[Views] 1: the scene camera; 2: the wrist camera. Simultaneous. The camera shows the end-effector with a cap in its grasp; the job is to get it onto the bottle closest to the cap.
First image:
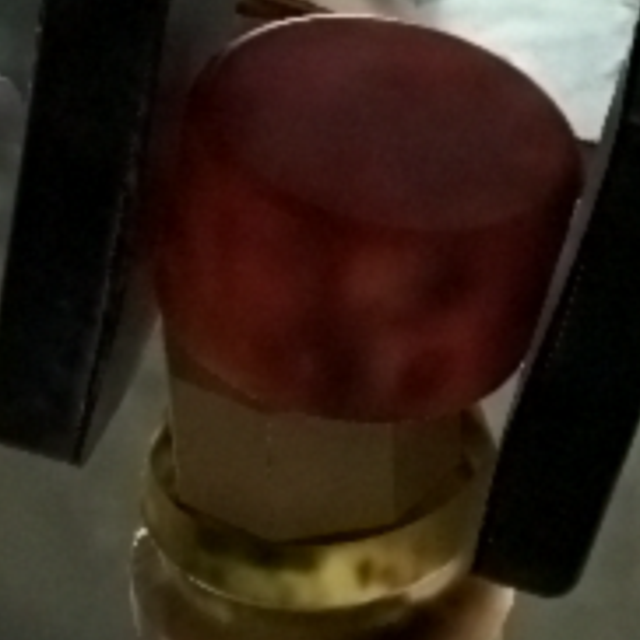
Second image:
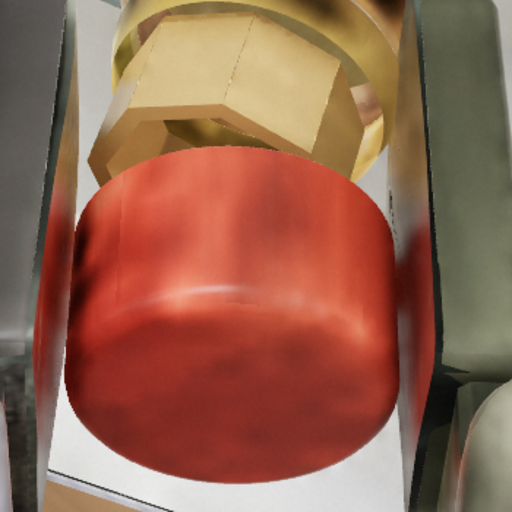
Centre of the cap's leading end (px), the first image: (347, 293)
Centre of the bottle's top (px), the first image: (311, 323)
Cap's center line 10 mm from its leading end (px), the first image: (377, 168)
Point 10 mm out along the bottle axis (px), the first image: (306, 194)
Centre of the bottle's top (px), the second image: (213, 192)
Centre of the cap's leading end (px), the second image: (235, 249)
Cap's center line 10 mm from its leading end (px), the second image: (231, 357)
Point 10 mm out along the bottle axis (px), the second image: (178, 289)
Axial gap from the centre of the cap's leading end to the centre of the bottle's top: 3.8 mm
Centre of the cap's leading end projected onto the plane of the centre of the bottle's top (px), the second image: (247, 213)
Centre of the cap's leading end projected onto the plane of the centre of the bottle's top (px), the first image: (349, 341)
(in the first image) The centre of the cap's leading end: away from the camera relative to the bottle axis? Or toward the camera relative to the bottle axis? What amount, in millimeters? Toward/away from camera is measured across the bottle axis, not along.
2.2 mm toward
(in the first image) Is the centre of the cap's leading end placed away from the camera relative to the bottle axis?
No
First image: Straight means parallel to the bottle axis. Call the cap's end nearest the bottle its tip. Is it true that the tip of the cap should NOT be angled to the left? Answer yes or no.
yes
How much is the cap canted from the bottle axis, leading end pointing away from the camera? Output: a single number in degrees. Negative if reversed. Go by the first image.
5
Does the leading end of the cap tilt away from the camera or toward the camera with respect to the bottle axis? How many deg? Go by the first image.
5° away
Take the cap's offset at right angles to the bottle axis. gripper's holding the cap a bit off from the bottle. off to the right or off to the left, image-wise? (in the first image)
to the right
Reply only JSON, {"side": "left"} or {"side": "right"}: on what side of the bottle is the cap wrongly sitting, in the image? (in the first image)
{"side": "right"}
